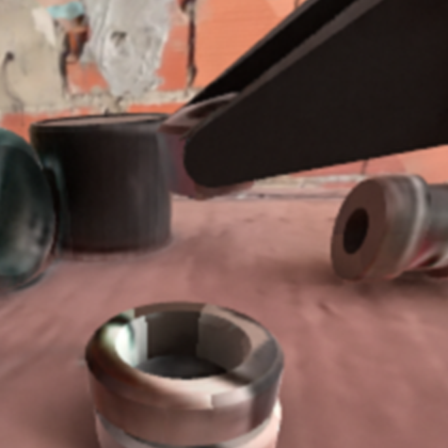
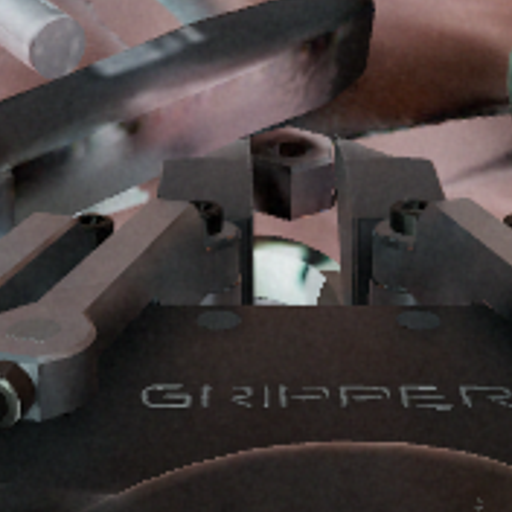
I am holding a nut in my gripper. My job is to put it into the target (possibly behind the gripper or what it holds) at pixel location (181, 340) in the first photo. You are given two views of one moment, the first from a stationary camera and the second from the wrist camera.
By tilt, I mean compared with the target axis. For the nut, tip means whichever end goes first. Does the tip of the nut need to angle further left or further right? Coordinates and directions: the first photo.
Further left

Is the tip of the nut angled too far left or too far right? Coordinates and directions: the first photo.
Too far right

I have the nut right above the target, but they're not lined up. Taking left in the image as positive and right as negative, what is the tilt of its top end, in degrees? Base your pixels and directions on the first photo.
11°

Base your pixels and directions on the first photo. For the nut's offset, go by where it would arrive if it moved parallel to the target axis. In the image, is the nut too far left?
No

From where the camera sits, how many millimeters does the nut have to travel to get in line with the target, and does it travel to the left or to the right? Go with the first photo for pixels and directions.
5 mm, to the left

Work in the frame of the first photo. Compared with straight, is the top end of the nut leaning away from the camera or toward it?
Toward

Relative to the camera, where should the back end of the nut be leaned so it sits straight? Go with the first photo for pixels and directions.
Away from the camera
